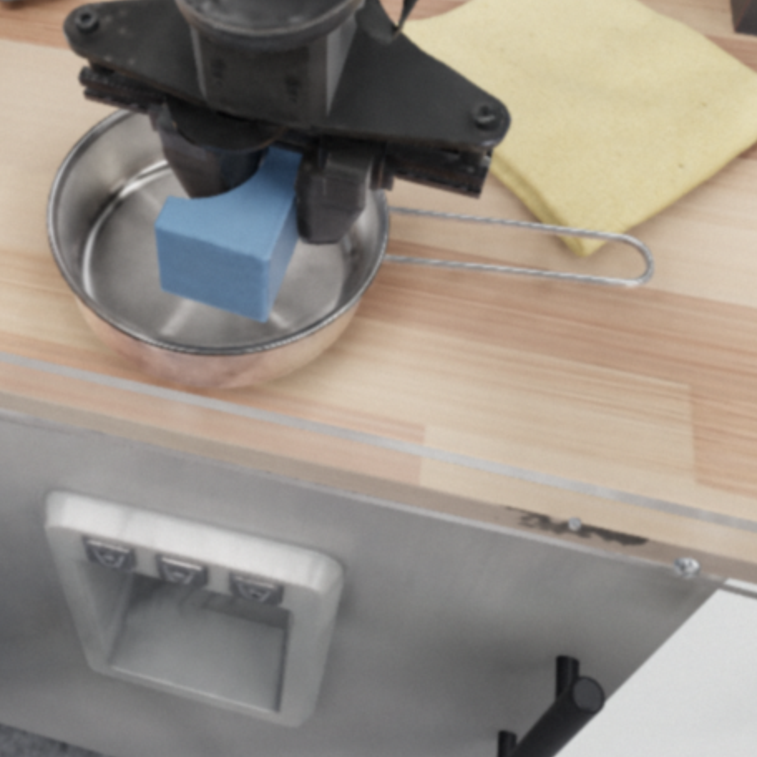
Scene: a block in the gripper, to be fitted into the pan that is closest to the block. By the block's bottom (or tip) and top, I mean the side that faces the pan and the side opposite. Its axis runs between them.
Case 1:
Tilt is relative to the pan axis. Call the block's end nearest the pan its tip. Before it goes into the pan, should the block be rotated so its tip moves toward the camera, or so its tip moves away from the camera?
It should be rotated so its tip moves toward the camera.

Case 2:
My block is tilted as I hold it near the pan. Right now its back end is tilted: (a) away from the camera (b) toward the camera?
b

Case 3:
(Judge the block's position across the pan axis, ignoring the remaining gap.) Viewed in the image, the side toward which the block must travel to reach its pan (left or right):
Left

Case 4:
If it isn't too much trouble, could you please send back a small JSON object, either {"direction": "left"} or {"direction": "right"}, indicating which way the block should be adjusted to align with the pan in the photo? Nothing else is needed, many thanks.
{"direction": "left"}

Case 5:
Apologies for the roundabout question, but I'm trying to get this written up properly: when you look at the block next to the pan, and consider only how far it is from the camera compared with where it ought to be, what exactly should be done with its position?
Move it farther from the camera

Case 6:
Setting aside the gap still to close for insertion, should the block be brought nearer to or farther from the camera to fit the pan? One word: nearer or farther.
farther
